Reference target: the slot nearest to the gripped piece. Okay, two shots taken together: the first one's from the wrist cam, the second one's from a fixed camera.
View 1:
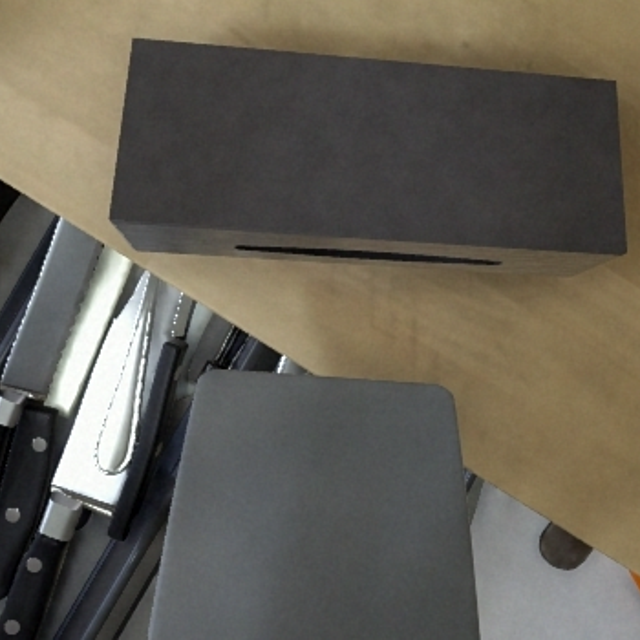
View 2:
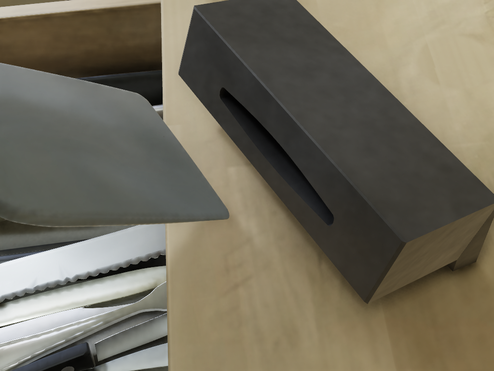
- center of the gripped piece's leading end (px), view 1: [327, 376]
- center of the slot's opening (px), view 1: [370, 255]
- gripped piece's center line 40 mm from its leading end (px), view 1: [320, 583]
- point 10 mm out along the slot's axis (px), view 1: [369, 299]
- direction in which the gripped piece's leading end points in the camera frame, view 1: [0.01, -0.78, 0.62]
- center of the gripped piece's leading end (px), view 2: [185, 152]
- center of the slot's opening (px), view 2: [273, 152]
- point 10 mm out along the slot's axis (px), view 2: [247, 160]
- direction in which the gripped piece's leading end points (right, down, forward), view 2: [0.65, 0.03, 0.76]
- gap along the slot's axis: 27 mm
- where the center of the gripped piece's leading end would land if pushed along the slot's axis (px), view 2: [258, 131]
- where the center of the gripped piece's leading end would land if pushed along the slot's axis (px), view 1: [333, 252]

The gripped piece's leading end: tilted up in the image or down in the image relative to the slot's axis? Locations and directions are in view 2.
down

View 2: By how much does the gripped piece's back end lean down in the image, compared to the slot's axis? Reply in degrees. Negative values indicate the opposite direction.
-14

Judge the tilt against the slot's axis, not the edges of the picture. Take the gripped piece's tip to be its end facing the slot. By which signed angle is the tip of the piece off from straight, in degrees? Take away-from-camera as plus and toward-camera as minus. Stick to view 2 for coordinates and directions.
+18°

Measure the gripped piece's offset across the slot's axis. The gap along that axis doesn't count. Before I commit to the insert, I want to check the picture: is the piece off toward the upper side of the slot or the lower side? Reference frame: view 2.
It's off toward the upper side in the picture.

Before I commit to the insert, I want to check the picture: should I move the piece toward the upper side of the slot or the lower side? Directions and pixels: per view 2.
Move it toward the lower side in the picture.

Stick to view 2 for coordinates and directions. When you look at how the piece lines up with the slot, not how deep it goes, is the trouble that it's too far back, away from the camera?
Yes

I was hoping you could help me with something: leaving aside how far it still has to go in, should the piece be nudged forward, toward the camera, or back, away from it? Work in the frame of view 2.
forward

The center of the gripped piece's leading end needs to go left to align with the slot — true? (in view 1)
no
